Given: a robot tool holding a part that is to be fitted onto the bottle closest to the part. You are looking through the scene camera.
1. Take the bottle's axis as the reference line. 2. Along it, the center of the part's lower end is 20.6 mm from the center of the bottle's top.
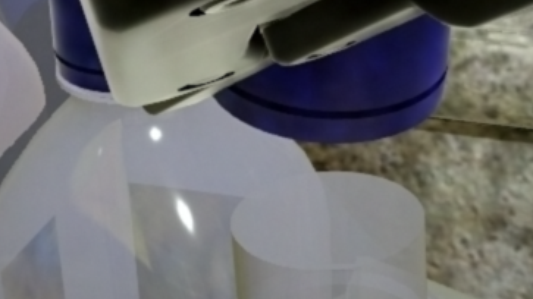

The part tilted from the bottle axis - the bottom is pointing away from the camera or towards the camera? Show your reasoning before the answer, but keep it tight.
Bottom at [324, 77]
10 mm back along its center line: [330, 9]
If it were straight, that would be at [321, 5]
The difference has a component of 3.4 px towards the camera
At about 3.02 px/mm, that's 3.4 / 3.02 = 1.1 mm
Its top leans asin(1.1 / 10) = 6° that way, so its bottom points away from the camera
So: away

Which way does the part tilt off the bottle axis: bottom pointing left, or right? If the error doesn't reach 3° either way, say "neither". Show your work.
Bottom at [324, 77]
10 mm back along its center line: [330, 9]
If it were straight, that would be at [321, 5]
The difference has a component of 7.9 px right
At about 7.98 px/mm, that's 7.9 / 7.98 = 1.0 mm
Its top leans asin(1.0 / 10) = 6° that way, so its bottom points left
So: left
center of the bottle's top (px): [327, 217]
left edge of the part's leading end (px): [204, 72]
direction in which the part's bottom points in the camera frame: [-0.06, 0.86, 0.50]
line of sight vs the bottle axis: 60°
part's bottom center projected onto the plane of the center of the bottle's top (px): [330, 217]
